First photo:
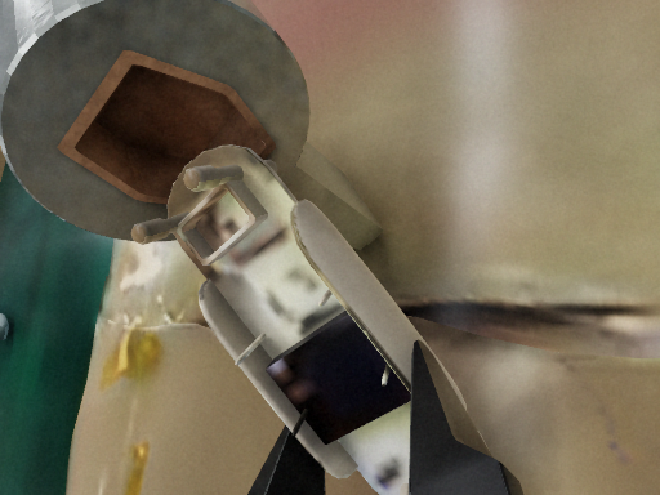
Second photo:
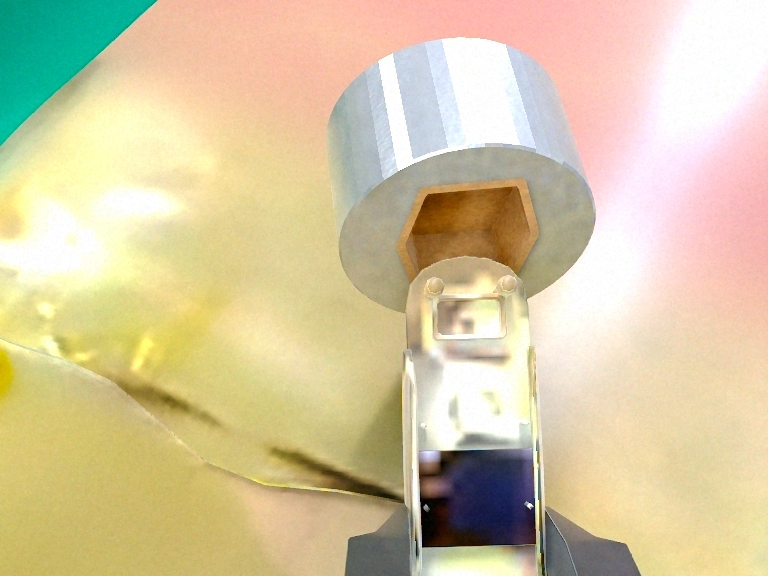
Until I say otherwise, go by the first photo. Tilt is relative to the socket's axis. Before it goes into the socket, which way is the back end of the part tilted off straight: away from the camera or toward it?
The back end is tilted 29° away from the camera.
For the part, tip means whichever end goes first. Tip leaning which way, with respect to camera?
Toward the camera.
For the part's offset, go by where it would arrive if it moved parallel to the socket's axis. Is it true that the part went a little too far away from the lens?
Yes
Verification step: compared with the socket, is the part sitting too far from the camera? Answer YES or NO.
YES
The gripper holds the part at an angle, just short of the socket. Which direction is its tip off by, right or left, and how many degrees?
Left, 16 degrees
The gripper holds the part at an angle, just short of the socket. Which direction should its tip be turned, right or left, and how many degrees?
Right, 16 degrees
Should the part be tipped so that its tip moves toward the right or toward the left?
Its tip should move toward the right.
